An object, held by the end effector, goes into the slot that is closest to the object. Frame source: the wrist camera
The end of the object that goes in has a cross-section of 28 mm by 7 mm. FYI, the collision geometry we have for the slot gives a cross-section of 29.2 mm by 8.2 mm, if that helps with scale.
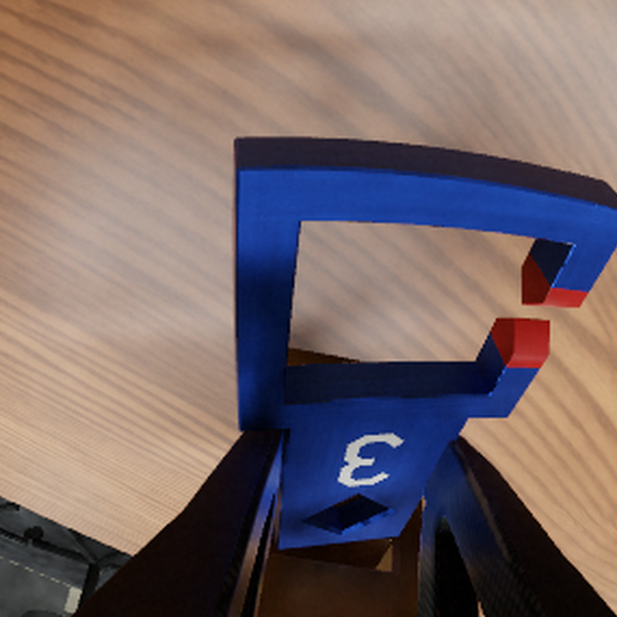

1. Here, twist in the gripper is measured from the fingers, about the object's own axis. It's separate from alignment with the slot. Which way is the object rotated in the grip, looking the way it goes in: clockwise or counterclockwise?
counterclockwise

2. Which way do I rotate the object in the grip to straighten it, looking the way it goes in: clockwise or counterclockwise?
clockwise

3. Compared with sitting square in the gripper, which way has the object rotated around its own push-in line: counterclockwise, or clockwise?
It has rotated counterclockwise, by 15 degrees.

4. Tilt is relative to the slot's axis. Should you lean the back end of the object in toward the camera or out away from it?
away

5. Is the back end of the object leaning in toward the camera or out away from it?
toward

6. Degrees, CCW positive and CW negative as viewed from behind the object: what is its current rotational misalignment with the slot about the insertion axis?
15°

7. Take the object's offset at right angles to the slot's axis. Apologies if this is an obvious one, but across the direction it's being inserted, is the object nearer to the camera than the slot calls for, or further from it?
further

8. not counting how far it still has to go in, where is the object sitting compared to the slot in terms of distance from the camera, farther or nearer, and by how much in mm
farther, 3 mm

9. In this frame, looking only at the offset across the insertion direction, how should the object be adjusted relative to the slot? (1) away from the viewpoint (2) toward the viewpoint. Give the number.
2
